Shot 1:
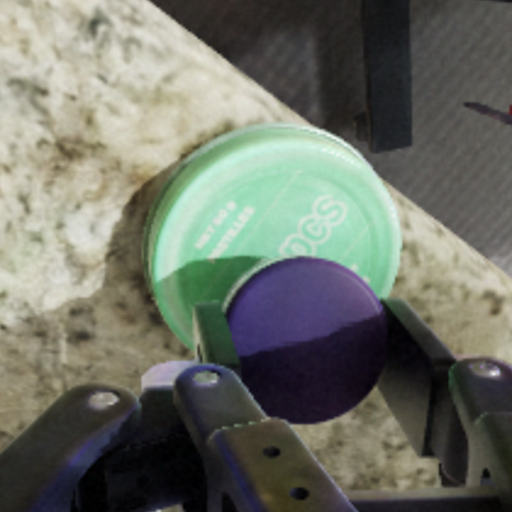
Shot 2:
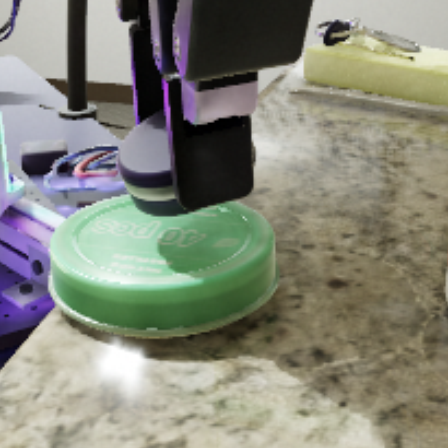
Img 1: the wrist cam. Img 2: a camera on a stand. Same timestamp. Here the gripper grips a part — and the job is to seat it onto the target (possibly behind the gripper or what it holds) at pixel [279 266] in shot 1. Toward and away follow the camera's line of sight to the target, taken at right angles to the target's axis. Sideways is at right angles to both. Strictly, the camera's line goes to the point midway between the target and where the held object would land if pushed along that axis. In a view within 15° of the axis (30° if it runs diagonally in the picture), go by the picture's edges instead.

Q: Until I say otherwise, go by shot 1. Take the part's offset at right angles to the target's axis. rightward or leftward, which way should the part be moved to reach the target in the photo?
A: rightward
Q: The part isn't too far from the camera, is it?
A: Yes, it is.
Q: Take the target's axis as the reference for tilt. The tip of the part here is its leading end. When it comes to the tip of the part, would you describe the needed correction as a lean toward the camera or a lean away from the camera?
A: Toward
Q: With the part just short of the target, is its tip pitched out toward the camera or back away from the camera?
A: Back away from the camera
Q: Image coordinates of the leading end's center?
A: (294, 333)
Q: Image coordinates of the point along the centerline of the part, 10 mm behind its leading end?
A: (302, 339)
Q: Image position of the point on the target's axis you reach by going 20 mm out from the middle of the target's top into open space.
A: (300, 300)
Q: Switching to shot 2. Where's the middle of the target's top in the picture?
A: (161, 235)
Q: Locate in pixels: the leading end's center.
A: (193, 173)
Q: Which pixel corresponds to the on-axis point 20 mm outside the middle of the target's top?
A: (159, 171)
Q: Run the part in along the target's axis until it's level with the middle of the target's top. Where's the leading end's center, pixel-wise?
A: (194, 230)
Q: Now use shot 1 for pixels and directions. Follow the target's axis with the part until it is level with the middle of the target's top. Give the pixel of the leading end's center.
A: (276, 300)
